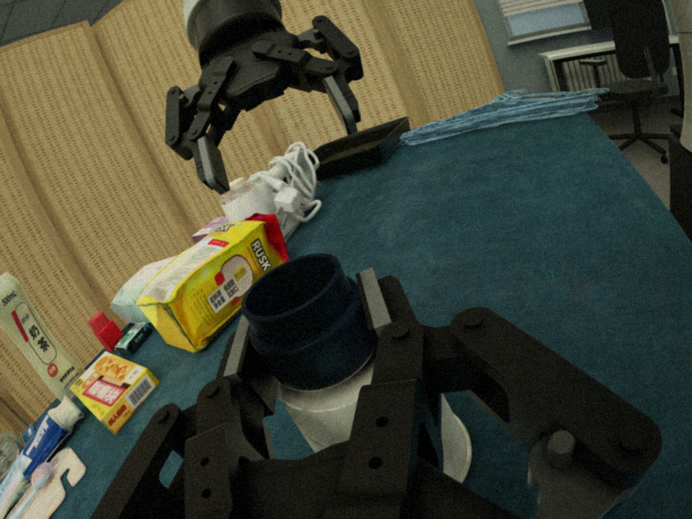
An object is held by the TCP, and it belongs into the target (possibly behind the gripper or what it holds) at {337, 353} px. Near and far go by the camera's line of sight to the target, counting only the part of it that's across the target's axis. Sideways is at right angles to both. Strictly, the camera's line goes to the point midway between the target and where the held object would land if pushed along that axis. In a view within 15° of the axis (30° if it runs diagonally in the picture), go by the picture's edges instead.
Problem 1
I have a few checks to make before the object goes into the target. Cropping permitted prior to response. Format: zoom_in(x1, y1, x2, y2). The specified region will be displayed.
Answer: zoom_in(140, 229, 430, 519)
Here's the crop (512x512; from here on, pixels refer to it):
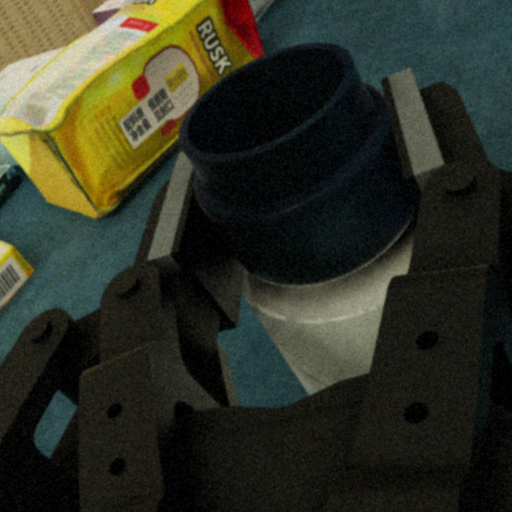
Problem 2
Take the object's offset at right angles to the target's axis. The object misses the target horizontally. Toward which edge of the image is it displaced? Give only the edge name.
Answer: left
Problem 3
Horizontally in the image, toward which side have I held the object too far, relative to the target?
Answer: The left.
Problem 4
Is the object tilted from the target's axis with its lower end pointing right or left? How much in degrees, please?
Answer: left, 1°
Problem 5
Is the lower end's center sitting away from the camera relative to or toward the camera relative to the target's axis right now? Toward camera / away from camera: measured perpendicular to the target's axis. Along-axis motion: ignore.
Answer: away
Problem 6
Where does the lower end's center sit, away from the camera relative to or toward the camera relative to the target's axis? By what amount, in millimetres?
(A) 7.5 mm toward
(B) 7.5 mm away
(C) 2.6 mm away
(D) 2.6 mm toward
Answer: C
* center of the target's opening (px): [348, 218]
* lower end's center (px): [327, 213]
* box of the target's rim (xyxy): [240, 138, 467, 320]
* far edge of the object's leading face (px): [301, 167]
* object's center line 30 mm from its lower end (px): [265, 100]
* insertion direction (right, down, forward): [0.38, 0.82, 0.43]
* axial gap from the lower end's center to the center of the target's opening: 1.9 mm
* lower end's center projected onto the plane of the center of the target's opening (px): [331, 219]
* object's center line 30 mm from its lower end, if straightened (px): [261, 100]
